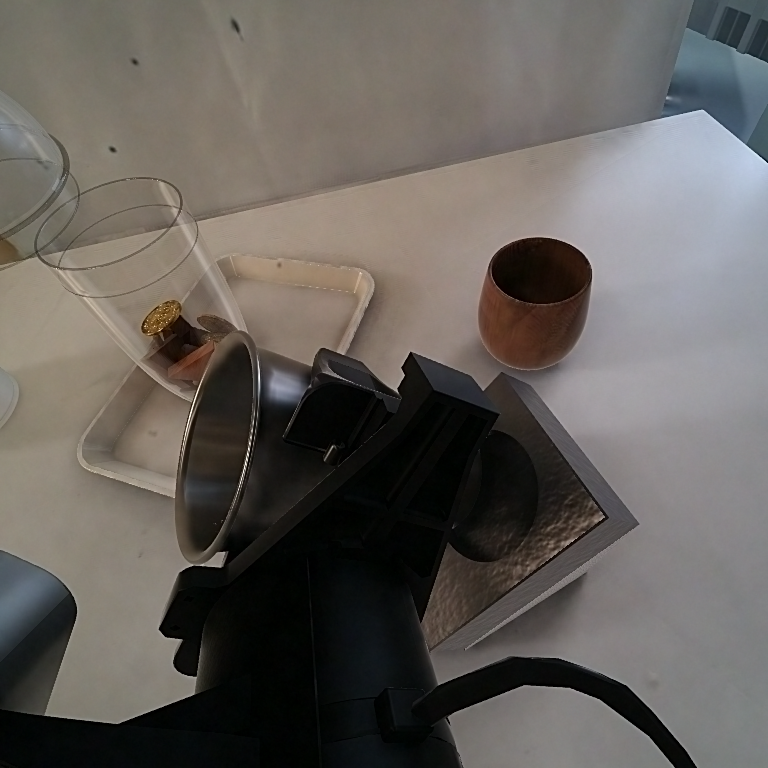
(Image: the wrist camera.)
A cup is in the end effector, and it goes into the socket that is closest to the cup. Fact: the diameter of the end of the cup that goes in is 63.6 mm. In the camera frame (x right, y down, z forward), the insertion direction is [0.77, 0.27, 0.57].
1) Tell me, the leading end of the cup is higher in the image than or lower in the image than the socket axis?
higher
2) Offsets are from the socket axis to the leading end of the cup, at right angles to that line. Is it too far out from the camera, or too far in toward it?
Too far out from the camera, 27.7 mm.
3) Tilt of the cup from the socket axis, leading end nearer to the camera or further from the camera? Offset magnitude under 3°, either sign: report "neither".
neither
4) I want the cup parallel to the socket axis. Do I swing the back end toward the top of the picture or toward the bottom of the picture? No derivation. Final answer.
up
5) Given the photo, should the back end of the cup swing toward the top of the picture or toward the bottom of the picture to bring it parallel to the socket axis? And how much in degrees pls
3° up
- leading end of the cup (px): (440, 472)
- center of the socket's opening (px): (481, 492)
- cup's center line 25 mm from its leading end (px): (404, 467)
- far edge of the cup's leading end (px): (405, 465)
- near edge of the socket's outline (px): (537, 505)
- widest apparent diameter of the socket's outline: 133 px
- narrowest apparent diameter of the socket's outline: 103 px
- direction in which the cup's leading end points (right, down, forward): [0.80, 0.21, 0.57]
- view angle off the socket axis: 40°
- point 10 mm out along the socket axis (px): (467, 490)
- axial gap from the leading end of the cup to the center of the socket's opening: 3.1 mm
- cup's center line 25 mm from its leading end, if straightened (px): (406, 464)
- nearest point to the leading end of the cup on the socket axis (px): (477, 492)
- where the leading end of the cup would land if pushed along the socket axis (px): (444, 473)
